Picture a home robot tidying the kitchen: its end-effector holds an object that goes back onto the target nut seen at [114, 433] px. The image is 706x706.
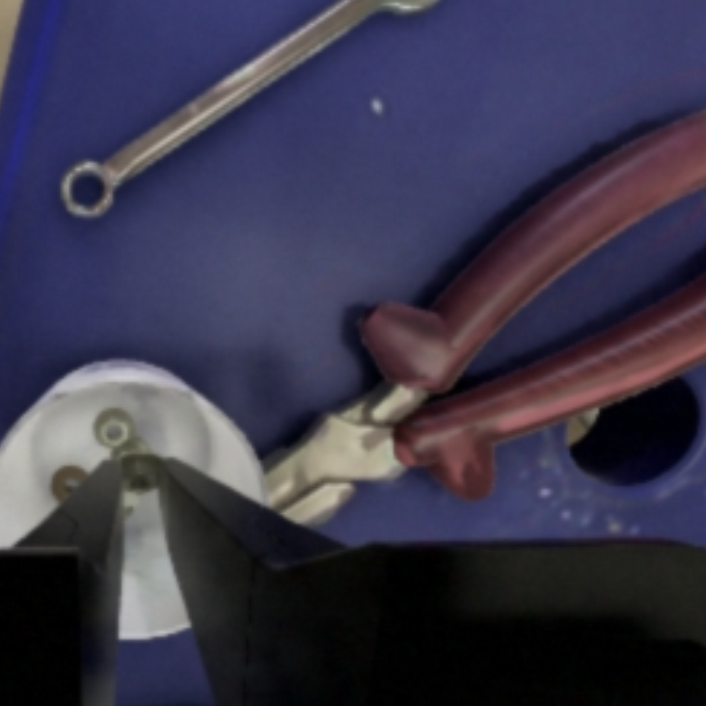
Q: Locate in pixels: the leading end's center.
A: (138, 465)
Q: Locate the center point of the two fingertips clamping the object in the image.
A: (134, 479)
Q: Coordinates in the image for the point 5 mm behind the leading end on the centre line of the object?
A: (139, 483)
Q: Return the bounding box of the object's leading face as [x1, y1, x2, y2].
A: [110, 450, 165, 479]
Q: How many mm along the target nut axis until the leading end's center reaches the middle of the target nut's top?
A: Hard to tell at this size: about 17 to 32 mm. A closer look would settle it.
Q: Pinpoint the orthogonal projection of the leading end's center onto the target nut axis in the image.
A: (115, 469)
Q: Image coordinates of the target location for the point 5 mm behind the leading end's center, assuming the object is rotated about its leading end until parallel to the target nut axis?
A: (139, 473)
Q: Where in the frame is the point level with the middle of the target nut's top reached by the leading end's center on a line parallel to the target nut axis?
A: (132, 429)
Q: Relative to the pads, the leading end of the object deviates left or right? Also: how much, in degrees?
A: Hard to tell from this view: somewhere between 24.0° left and 9.0° right. I'd look again from closer, or from another side.
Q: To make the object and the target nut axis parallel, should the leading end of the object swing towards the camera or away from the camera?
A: Away
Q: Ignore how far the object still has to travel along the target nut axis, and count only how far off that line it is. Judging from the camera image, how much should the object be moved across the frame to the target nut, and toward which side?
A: 5.9 mm toward the left
